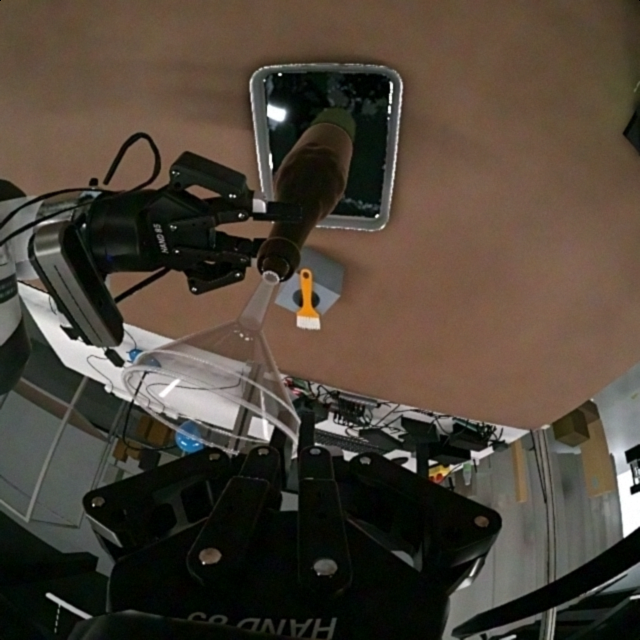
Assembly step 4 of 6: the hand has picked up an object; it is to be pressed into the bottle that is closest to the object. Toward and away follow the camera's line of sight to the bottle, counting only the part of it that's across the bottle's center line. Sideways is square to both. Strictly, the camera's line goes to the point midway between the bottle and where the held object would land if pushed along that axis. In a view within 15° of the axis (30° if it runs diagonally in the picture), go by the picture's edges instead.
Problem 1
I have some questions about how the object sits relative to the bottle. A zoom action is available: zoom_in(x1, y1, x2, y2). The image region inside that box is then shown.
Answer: zoom_in(230, 230, 340, 340)
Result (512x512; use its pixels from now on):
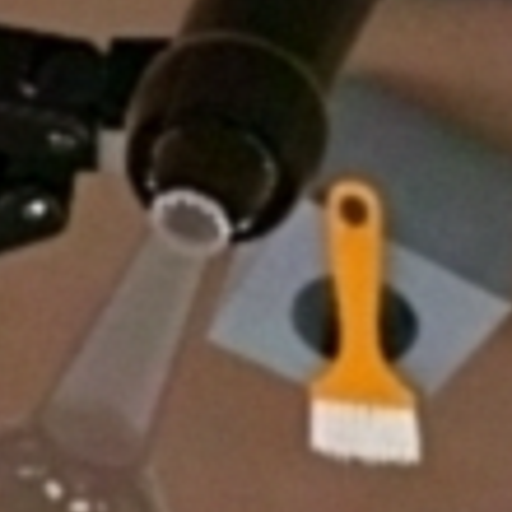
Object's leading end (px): [191, 220]
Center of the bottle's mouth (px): [209, 178]
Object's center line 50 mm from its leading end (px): [71, 473]
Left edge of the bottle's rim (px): [150, 156]
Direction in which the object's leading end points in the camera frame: [0.21, -0.74, 0.64]
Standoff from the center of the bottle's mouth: 13 mm
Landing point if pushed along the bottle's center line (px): [211, 168]

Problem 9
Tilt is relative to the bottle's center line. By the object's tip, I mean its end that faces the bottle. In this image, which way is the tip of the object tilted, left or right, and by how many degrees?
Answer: Right, 3.5 degrees

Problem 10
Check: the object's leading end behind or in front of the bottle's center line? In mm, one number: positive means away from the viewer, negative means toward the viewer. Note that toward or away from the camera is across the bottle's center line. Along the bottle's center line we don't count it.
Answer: -2

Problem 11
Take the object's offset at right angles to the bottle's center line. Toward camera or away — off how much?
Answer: 2 mm toward the camera.
